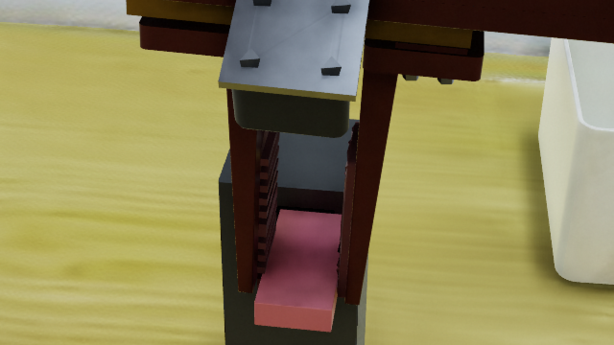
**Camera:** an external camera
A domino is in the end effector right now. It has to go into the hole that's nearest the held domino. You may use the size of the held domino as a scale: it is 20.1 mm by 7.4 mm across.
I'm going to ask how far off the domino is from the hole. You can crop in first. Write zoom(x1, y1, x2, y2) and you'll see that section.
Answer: zoom(240, 105, 480, 345)
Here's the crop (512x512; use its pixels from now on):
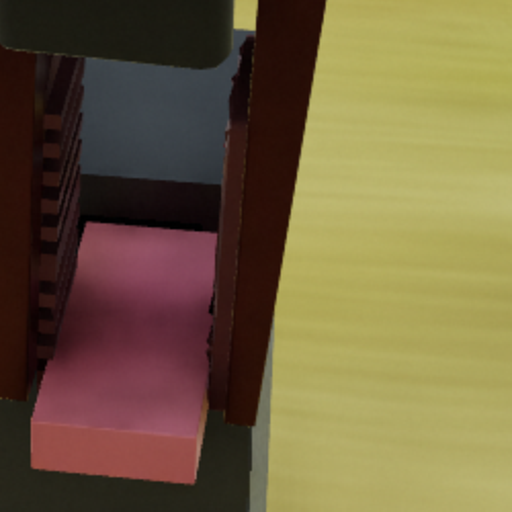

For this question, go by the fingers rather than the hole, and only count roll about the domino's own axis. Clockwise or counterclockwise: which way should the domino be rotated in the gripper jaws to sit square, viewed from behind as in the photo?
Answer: Clockwise

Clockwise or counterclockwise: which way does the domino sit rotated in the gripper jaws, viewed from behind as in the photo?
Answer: Counterclockwise

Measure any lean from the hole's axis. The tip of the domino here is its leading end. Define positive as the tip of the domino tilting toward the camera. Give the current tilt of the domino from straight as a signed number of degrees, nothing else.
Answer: -2.0

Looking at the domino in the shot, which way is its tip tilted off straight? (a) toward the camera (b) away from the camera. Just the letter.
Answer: b

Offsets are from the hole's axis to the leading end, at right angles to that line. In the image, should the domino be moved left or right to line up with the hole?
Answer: Left

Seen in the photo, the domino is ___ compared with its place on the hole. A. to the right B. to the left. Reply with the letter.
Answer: A

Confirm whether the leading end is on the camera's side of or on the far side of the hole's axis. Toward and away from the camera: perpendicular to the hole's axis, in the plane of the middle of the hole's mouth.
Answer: Camera's side

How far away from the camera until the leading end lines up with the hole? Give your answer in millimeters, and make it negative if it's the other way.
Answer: 2.7

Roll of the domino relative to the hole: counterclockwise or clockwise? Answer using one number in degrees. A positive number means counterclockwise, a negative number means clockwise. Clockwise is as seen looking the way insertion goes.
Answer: -0.6

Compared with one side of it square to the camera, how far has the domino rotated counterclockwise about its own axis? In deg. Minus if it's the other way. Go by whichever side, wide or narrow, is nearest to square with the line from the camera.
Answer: 9.3
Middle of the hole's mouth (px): (112, 252)
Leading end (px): (158, 249)
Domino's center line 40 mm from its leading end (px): (118, 427)
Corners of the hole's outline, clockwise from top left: (23, 209), (203, 223), (201, 295), (25, 280)
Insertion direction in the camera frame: [0.13, -0.54, 0.83]
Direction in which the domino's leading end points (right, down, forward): [0.13, -0.51, 0.85]
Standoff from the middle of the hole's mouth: 0.6 mm
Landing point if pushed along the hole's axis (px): (159, 247)
